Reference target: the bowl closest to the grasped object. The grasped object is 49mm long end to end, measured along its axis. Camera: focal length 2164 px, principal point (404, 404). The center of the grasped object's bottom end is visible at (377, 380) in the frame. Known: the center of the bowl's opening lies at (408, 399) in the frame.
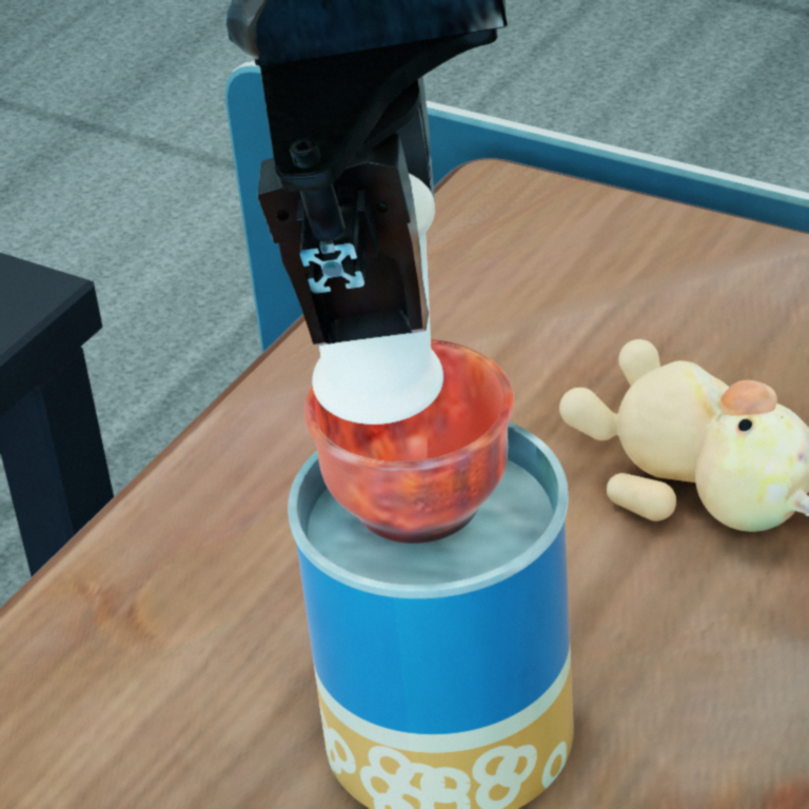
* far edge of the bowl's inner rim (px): (402, 343)
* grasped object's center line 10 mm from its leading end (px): (375, 346)
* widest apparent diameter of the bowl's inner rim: 189 px
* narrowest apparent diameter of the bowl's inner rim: 116 px
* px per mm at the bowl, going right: 4.5
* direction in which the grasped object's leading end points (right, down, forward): [0.05, 0.74, 0.67]
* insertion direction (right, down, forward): [0.08, 0.78, 0.62]
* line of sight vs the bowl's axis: 52°
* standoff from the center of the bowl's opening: 3.0 mm
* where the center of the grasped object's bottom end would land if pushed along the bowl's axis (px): (379, 391)
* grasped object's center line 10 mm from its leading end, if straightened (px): (374, 345)
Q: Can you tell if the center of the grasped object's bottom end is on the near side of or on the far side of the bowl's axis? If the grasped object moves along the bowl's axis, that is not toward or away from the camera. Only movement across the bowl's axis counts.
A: far side
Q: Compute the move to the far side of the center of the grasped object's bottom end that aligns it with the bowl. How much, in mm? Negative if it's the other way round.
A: -4.0
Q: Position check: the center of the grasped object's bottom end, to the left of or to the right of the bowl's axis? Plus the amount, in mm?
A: 6.4 mm left
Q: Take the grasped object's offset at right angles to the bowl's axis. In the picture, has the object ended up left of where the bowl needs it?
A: Yes
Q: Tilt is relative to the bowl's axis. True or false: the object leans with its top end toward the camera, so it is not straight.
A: True
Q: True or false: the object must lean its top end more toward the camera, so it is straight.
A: False
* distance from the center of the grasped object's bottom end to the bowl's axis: 7.5 mm
